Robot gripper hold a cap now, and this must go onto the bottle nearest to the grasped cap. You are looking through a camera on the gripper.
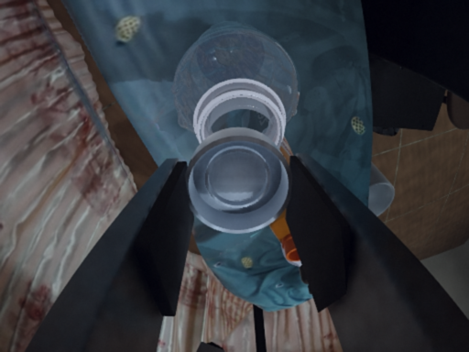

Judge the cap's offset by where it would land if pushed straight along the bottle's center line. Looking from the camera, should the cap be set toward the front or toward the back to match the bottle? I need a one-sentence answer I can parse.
It should be set toward the front.
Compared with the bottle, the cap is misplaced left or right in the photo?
Left
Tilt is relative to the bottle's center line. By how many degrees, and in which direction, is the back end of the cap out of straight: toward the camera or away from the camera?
14.3°, toward the camera
